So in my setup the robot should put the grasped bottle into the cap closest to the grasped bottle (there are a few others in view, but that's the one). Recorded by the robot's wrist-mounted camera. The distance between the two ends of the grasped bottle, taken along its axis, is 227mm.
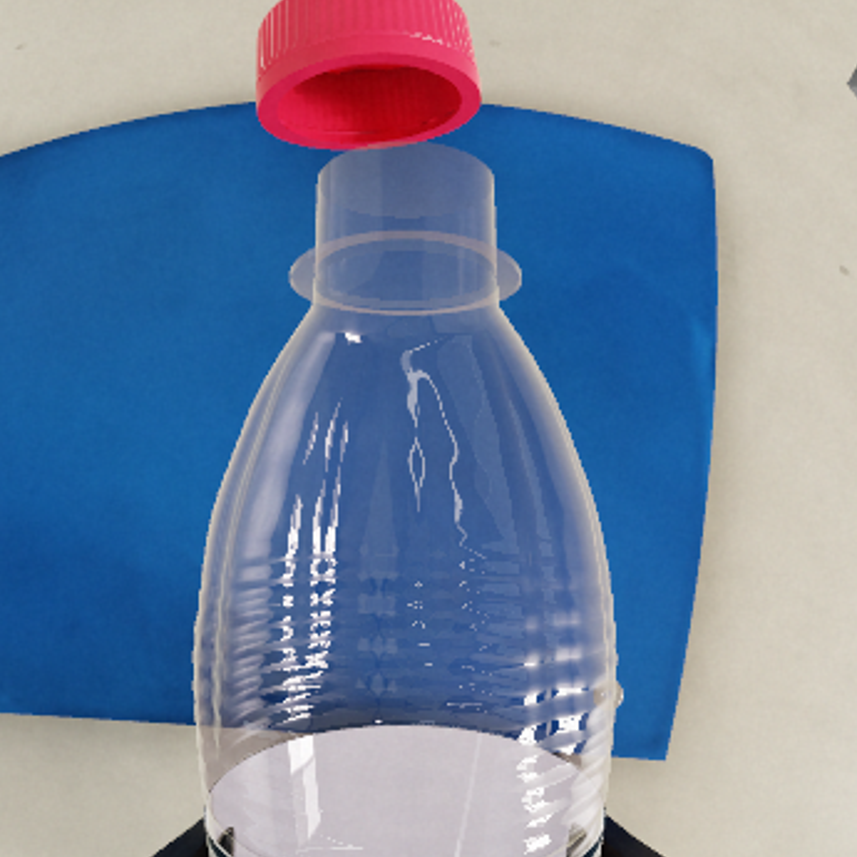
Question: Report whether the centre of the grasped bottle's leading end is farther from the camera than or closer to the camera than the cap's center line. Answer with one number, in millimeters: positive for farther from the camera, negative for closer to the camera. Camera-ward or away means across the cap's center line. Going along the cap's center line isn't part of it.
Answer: 3.5
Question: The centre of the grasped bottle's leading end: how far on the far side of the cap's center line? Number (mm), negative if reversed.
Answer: 3.5
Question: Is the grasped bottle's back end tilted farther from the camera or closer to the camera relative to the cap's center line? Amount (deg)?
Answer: 6° closer
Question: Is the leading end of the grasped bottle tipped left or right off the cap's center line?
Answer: right
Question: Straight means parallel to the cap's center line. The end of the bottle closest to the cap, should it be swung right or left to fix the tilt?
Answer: It should be swung left.
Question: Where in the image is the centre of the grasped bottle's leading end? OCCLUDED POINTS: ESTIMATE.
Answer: [405, 183]
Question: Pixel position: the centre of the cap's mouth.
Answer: [369, 107]
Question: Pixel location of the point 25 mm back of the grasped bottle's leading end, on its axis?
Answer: [405, 329]
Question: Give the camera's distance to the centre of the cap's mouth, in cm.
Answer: 10.8 cm
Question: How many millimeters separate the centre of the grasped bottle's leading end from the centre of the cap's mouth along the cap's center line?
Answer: 12.9 mm
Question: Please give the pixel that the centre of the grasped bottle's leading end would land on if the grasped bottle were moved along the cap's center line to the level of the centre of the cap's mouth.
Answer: [399, 115]
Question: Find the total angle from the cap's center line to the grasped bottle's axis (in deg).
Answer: 8
